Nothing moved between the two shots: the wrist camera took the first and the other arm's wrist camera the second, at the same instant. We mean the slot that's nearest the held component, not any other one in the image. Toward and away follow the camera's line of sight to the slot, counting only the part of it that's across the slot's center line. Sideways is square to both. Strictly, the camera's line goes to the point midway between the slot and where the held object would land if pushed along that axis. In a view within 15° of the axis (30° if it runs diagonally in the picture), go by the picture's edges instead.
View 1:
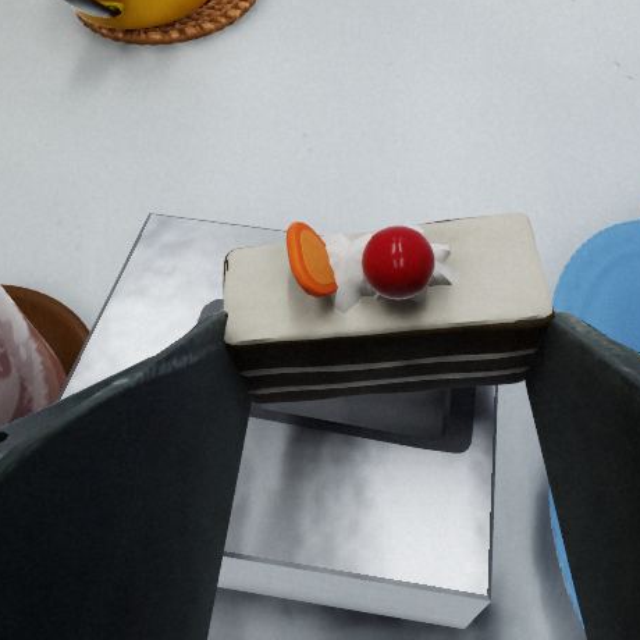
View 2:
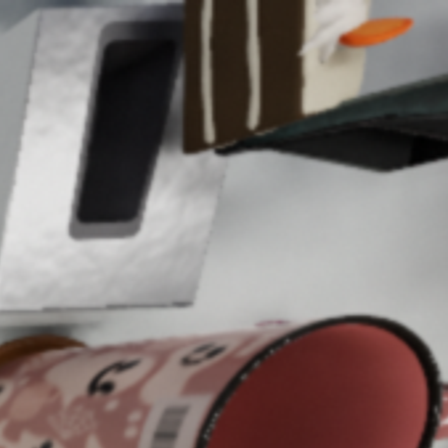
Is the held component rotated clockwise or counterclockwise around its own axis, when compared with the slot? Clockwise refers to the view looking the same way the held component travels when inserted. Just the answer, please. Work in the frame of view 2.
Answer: Counterclockwise
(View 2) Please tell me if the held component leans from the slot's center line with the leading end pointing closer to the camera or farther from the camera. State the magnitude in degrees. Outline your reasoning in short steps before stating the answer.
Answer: If it were straight, the held component would be seen about 49° from end-on
It's seen about 53° from end-on
Its rear end leans 53 - 49 = 4° farther from the camera, so its leading end points closer to the camera
Answer: Closer, 4°
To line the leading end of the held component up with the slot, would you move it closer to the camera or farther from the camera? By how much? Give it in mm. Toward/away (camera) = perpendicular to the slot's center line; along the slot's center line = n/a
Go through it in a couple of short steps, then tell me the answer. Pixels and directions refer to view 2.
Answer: View 2: leading end at x=208, y=58, slot at x=124, y=133
View 1: leading end at x=384, y=345, slot at x=329, y=368
Let g be the gap along the axis, d the offset away from view 2's camera, and s the offset downward in view 2
s ≈ -13.2 mm
In view 2 it looks 23.5 mm out along the axis: 0.72 g + 0.69 d + 0.01 s = 23.5
In view 1 it looks 3.6 mm out along the axis: 0.42 g - 0.9 d - 0.07 s = 3.6
Solving: g = 24.6 mm, d = 8.5 mm
Answer: Closer, 8.5 mm
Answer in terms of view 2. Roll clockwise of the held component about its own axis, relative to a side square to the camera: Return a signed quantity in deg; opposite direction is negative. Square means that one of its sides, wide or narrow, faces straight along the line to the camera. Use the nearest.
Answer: +7
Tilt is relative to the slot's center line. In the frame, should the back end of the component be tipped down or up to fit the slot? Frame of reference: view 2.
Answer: up
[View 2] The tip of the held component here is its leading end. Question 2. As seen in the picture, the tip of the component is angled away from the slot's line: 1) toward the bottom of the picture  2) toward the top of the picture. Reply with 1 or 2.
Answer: 2
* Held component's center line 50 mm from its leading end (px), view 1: x=384, y=237
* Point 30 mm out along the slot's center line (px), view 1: x=324, y=314
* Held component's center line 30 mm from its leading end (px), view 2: x=319, y=8
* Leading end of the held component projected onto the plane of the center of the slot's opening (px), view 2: x=139, y=92
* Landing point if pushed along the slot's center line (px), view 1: x=382, y=386
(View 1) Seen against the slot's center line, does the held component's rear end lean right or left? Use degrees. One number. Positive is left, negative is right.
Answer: +1
